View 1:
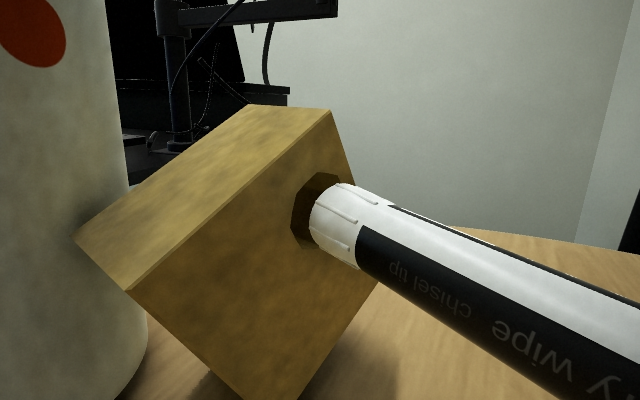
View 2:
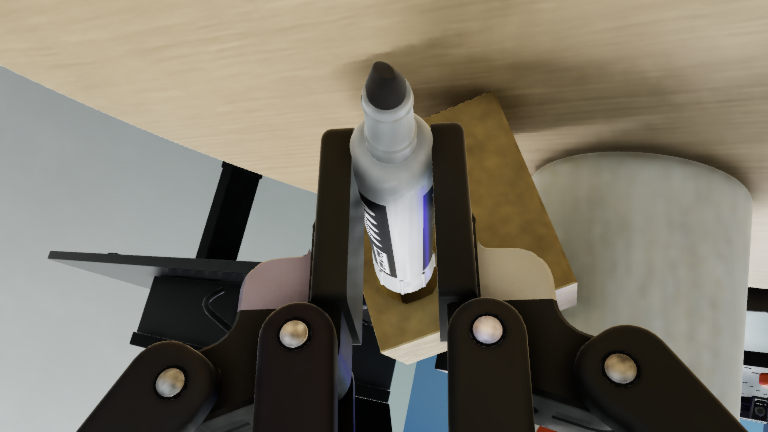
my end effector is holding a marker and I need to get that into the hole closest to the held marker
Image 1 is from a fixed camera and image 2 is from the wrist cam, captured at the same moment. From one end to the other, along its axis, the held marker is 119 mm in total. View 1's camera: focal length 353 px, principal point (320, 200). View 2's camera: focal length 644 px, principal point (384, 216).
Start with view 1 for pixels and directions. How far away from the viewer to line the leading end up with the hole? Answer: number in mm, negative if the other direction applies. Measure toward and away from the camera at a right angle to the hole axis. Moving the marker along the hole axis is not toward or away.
0.5
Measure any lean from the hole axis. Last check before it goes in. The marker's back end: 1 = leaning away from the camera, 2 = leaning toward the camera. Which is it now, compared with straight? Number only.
2
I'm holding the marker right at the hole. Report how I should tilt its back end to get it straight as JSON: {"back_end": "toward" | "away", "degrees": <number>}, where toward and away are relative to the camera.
{"back_end": "away", "degrees": 10}
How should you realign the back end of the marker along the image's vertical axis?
Tilt it up
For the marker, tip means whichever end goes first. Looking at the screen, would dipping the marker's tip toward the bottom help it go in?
Yes
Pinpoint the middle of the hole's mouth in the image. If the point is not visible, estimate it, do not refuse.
(320, 211)
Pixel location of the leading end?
(337, 215)
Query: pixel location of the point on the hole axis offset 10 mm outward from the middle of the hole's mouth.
(347, 220)
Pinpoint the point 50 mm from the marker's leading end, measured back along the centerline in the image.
(518, 311)
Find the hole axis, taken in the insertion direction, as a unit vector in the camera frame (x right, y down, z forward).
[-0.74, -0.21, 0.64]
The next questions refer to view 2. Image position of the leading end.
(404, 264)
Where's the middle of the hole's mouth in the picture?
(408, 267)
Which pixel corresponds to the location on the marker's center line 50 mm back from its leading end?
(399, 215)
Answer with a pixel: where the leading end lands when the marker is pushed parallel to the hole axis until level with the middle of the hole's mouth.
(409, 269)
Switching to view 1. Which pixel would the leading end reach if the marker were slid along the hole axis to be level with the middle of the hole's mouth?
(319, 210)
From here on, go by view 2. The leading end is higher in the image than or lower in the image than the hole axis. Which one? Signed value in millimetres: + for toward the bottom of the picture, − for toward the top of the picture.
0.5
